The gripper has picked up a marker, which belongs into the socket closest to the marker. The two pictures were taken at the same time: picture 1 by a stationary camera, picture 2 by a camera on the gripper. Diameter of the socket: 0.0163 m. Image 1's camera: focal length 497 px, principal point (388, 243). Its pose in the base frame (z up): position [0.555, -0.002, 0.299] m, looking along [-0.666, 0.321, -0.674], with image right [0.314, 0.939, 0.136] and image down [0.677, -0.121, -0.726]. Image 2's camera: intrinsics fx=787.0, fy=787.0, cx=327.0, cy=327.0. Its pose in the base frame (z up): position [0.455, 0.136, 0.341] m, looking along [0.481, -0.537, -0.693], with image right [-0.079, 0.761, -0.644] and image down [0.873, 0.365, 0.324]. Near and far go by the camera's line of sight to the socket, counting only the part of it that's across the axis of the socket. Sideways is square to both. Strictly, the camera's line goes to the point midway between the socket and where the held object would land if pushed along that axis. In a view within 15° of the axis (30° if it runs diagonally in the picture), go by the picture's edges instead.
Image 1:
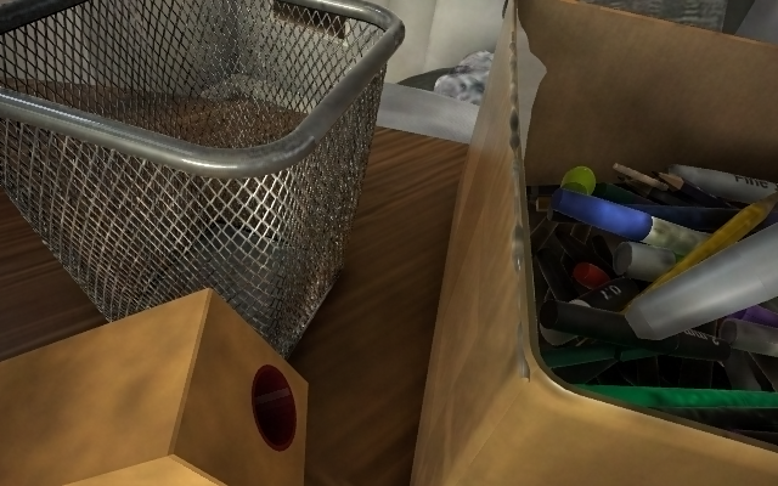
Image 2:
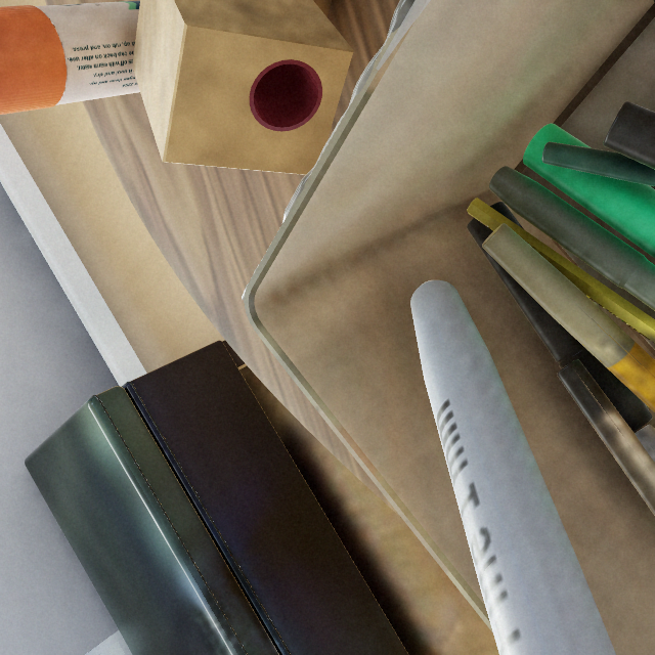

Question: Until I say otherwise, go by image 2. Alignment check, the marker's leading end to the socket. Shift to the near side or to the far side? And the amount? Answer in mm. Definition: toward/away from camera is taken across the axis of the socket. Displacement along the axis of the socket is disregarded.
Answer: 5.1 mm to the near side
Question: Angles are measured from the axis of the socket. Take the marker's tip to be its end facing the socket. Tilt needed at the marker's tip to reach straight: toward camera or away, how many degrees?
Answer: Toward, 11°
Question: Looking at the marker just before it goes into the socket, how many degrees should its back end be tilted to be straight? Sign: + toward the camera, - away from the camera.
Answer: -11°
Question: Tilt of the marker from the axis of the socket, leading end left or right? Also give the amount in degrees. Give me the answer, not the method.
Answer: 8° right
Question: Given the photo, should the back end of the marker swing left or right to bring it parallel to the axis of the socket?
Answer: Right
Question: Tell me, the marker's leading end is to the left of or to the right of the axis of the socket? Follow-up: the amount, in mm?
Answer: 4.2 mm right
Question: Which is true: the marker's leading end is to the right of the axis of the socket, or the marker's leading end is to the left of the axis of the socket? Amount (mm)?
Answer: 4.2 mm right
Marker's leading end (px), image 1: (631, 326)
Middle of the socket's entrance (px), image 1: (275, 406)
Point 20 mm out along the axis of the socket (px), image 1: (358, 382)
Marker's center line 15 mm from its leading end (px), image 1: (708, 290)
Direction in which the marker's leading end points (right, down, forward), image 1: [-0.80, 0.50, 0.32]
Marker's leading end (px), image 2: (431, 291)
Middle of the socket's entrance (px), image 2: (286, 96)
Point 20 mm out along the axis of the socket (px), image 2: (310, 136)
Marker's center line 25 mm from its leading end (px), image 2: (462, 381)
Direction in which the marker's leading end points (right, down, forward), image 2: [-0.09, -0.60, 0.80]
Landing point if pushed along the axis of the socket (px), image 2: (310, 102)
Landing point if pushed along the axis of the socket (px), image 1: (290, 422)
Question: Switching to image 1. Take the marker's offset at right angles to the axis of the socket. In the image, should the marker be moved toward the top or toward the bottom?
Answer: Top
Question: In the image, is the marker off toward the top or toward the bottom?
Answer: Bottom
